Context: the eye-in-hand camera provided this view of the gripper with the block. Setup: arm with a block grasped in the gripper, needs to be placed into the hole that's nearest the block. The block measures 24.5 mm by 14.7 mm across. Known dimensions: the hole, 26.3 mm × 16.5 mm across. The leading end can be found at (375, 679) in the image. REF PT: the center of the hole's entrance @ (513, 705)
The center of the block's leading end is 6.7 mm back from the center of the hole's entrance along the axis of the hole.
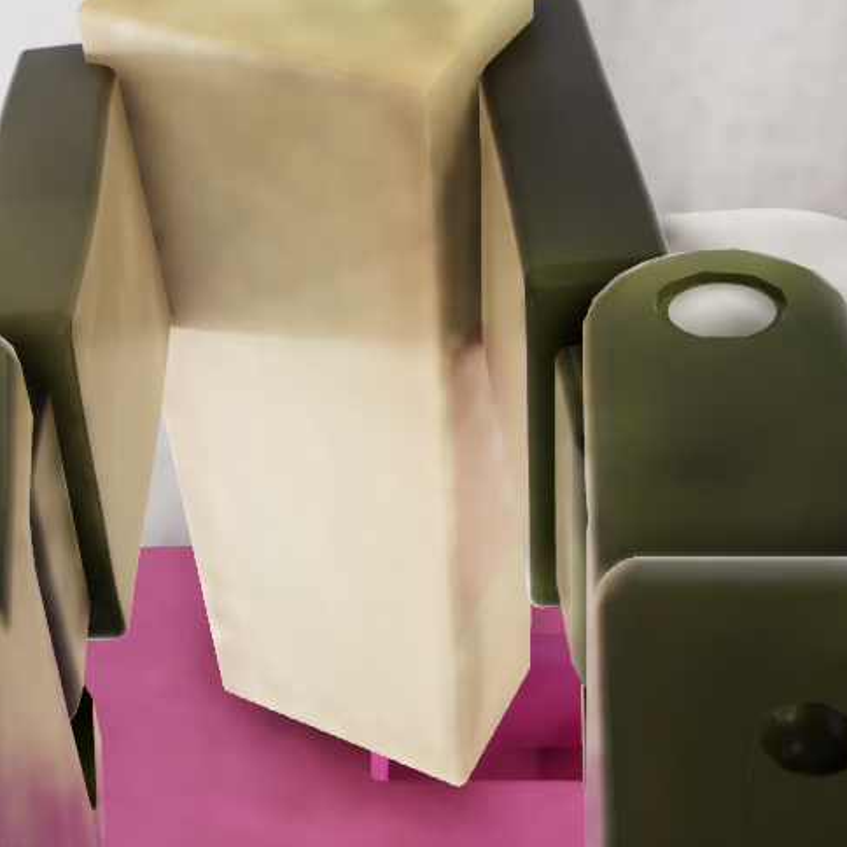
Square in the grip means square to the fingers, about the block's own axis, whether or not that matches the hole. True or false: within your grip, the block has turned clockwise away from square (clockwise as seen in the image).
True
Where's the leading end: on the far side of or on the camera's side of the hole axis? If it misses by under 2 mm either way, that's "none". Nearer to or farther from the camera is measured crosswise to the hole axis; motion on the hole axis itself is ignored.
none
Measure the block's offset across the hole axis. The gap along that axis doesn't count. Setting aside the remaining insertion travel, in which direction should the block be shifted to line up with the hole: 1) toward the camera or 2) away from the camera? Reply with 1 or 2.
2
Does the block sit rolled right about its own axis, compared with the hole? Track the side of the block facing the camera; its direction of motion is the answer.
No
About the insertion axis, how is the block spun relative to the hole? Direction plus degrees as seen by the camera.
CW 25.5°
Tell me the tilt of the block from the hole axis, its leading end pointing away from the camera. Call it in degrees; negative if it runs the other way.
-0.8
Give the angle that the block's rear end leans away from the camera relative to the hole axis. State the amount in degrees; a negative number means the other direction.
0.8
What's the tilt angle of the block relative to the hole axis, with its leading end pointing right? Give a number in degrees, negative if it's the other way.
-0.3
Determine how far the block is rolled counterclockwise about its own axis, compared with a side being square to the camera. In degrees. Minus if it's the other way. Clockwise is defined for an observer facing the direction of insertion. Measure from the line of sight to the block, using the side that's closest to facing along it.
-32.2
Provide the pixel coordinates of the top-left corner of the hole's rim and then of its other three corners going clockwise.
(375, 635), (650, 632), (663, 781), (370, 780)
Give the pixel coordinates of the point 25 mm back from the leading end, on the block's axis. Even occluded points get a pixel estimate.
(356, 502)
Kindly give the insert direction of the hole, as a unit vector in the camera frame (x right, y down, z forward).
[0.14, 0.63, 0.76]
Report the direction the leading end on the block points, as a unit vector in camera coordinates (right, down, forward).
[0.14, 0.64, 0.75]
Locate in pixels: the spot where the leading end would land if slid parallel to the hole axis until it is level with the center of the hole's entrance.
(380, 719)
